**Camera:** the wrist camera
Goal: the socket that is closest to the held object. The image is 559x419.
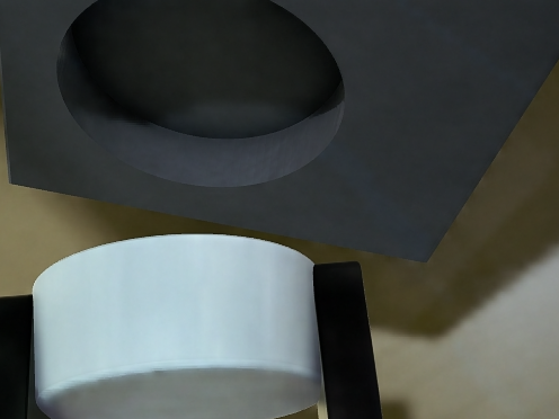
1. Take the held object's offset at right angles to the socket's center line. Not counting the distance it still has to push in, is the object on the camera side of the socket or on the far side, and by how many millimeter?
On the far side, 13.6 mm.
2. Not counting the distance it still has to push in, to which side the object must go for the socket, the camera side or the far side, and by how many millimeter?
To the camera side, 13.6 mm.
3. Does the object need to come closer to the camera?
Yes.
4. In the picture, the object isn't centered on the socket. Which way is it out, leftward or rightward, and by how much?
Rightward, 1.8 mm
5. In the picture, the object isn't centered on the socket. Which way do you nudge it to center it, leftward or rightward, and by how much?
Leftward, 1.8 mm
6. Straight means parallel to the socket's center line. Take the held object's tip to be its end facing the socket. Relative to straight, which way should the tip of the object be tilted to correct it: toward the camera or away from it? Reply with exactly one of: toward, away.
away
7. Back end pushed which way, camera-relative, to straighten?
Toward the camera.
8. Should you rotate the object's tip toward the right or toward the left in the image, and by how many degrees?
Toward the right, 13°
